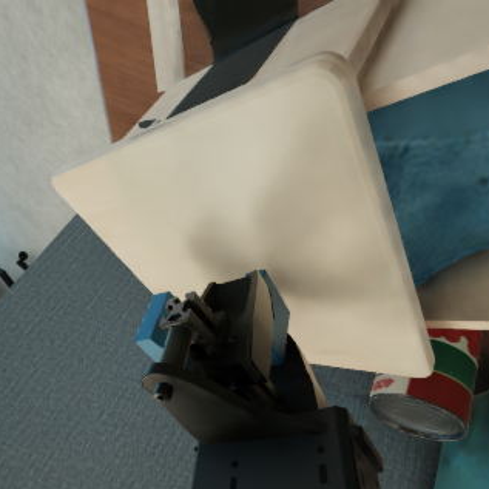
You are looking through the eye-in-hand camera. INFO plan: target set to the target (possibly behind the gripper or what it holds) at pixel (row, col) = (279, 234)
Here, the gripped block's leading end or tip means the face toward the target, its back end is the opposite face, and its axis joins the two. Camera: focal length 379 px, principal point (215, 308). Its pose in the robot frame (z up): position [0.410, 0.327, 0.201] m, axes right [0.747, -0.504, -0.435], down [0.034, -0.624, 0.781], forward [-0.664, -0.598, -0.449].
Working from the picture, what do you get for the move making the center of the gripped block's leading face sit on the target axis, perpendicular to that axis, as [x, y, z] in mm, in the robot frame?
[1.2, -0.2, 0.0]
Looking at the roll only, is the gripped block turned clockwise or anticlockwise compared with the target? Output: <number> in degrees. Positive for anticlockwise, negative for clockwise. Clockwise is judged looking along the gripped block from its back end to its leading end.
-1
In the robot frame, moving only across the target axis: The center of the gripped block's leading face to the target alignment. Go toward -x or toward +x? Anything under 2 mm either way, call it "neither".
neither
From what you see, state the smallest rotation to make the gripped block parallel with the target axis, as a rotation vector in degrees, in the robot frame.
[0, -16, 0]
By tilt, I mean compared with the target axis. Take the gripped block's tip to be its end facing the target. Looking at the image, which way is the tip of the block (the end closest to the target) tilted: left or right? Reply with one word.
left
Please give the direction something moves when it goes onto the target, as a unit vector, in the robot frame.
[0.00, 0.00, -1.00]
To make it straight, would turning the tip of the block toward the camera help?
Yes
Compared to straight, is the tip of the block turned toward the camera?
No
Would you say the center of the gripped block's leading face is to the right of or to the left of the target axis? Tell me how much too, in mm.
0.9 mm left
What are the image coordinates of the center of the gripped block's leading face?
(219, 302)
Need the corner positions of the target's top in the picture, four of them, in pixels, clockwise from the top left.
(45, 180), (333, 57), (435, 383), (203, 349)
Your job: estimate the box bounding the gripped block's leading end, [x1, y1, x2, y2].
[153, 267, 290, 329]
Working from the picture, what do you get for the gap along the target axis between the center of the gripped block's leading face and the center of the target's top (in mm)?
15.1
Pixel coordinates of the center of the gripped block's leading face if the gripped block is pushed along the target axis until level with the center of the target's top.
(232, 279)
